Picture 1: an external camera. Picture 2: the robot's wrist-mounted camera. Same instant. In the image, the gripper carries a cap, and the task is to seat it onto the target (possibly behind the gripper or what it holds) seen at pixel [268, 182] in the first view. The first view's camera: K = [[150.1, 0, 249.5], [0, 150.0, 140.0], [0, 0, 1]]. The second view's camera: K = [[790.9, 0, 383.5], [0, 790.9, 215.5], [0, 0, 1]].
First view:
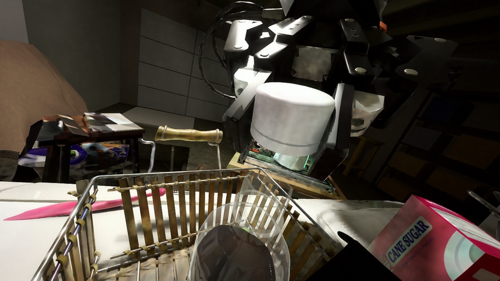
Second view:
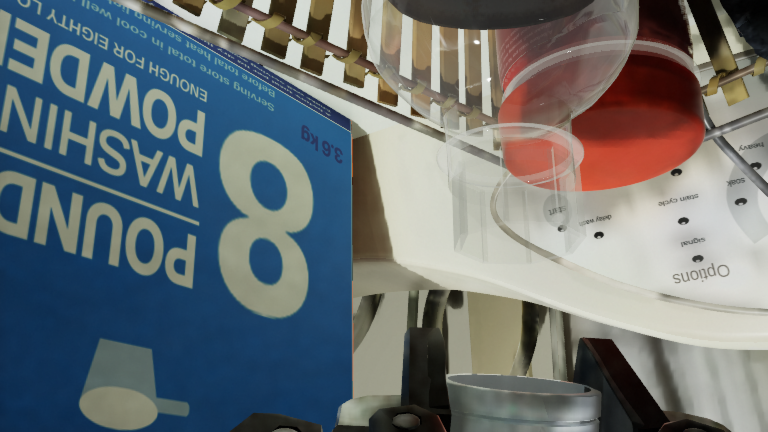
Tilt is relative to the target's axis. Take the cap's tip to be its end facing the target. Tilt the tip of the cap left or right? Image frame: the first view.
Left
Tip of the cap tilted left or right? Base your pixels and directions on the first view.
Right
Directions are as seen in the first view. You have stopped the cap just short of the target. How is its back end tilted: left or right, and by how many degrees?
Left, 5°
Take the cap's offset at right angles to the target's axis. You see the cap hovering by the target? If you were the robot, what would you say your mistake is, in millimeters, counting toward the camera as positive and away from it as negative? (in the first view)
+2.8 mm
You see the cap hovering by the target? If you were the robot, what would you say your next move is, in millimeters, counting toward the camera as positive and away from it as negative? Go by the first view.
-2.8 mm
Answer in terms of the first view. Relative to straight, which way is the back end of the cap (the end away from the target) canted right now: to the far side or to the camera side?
Camera side
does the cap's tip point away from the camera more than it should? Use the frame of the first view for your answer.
yes
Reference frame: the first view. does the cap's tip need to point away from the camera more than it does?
no
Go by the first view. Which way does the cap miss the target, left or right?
left
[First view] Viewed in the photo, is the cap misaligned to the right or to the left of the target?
Left
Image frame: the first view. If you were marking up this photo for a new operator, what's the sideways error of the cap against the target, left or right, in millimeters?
Left, 1.4 mm
